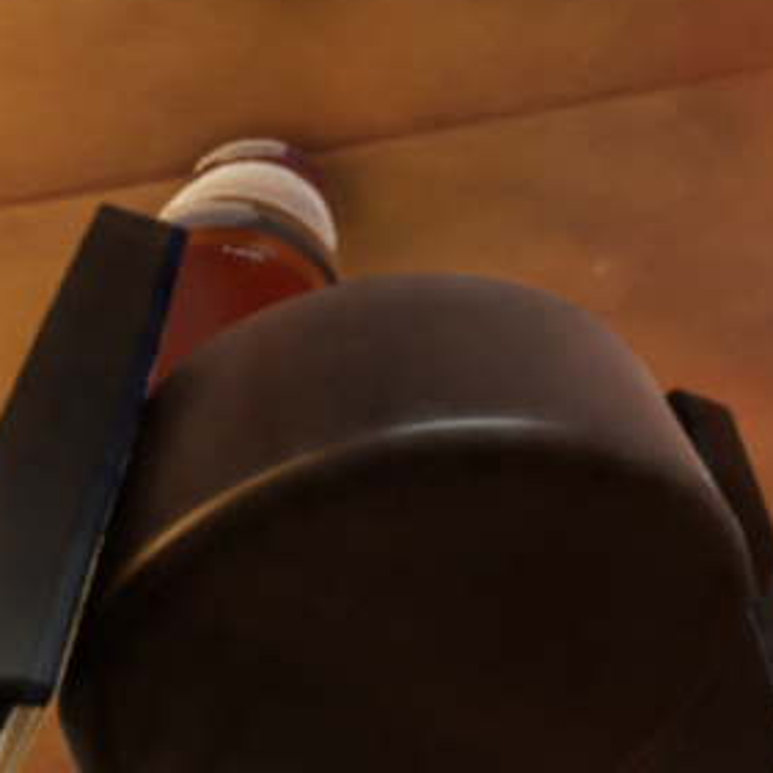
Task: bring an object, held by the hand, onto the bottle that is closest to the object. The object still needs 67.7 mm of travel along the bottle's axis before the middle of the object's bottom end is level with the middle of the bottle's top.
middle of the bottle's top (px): (215, 365)
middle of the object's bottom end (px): (405, 505)
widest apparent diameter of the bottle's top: 256 px
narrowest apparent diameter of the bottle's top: 225 px
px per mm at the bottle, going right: 6.3
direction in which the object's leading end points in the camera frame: [-0.21, -0.50, 0.84]
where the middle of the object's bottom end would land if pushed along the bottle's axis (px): (370, 276)
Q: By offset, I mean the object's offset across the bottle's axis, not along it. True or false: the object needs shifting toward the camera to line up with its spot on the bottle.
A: False
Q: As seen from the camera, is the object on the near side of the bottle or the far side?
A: near
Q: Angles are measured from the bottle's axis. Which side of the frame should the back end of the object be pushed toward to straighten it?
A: Left
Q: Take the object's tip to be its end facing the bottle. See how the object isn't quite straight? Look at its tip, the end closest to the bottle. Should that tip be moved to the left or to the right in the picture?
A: Right
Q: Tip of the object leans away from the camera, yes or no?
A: No
